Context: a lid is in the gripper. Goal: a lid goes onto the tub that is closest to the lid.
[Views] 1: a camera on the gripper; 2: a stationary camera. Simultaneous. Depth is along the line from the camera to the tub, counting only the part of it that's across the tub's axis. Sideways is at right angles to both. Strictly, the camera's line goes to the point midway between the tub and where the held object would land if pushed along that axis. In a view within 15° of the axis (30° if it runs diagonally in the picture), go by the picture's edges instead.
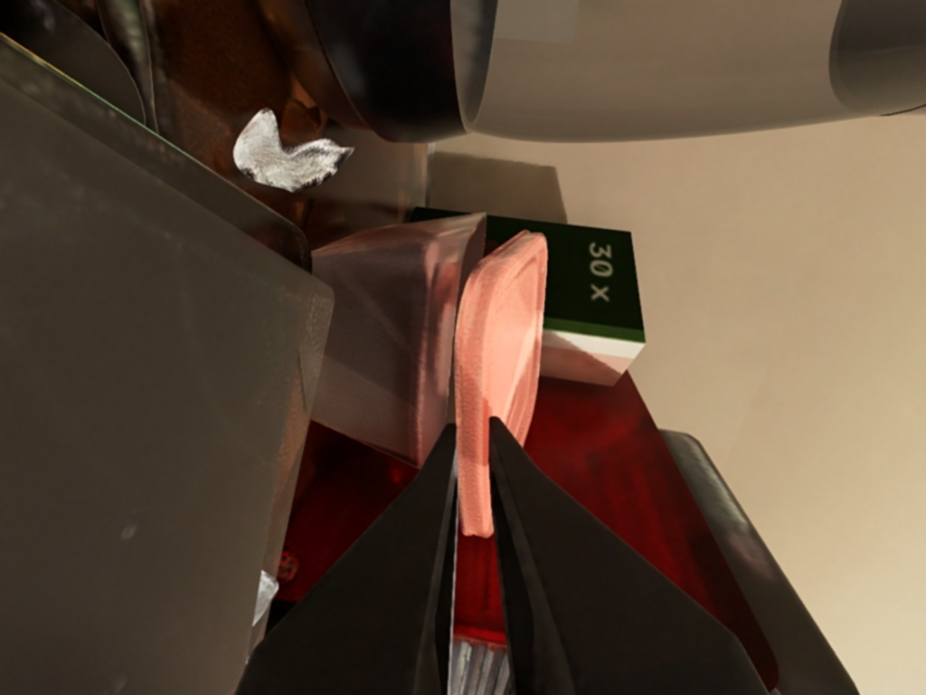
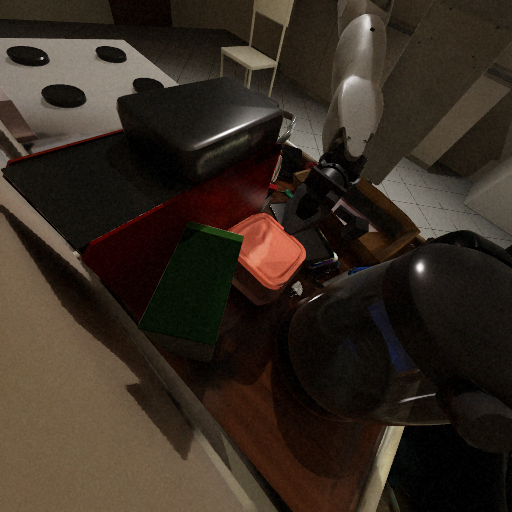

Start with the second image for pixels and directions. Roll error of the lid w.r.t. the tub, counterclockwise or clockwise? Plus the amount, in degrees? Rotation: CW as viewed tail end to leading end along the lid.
0°

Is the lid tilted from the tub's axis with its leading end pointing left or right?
Left

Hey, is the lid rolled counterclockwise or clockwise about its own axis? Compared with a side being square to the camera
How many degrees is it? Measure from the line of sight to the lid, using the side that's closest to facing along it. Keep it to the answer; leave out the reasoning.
7° clockwise

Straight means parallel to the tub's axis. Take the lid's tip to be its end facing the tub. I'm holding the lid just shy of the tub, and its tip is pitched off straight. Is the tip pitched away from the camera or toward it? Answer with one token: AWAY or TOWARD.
TOWARD

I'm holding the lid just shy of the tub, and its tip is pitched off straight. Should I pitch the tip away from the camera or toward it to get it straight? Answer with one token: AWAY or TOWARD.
AWAY

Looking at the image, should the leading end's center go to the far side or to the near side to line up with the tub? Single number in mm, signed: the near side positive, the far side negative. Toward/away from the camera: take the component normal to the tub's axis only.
12.7

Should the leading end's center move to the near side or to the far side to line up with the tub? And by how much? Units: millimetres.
12.7 mm to the near side

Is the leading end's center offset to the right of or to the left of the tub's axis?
Left

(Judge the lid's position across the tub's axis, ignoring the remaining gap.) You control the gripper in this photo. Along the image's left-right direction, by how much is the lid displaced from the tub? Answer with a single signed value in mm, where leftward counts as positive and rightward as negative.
+5.2 mm

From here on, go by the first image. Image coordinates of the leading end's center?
(502, 368)

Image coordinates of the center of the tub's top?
(466, 334)

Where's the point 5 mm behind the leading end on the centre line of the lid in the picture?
(513, 370)

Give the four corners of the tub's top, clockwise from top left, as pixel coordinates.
(488, 206), (469, 371), (437, 502), (460, 245)

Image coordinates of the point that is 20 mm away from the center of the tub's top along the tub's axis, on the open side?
(511, 340)

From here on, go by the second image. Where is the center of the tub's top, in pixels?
(263, 262)

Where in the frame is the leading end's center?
(266, 247)

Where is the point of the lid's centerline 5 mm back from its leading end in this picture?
(268, 245)

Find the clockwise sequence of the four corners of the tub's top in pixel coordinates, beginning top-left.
(215, 261), (259, 225), (307, 262), (269, 309)

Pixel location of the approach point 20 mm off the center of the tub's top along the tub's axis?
(267, 255)

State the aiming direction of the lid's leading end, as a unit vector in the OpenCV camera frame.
[-0.42, 0.55, 0.72]

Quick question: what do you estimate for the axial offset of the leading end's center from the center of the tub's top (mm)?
17.6

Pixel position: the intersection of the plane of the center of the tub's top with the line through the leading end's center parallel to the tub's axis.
(263, 254)

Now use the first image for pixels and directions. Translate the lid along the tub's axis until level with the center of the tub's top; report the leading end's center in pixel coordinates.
(461, 362)
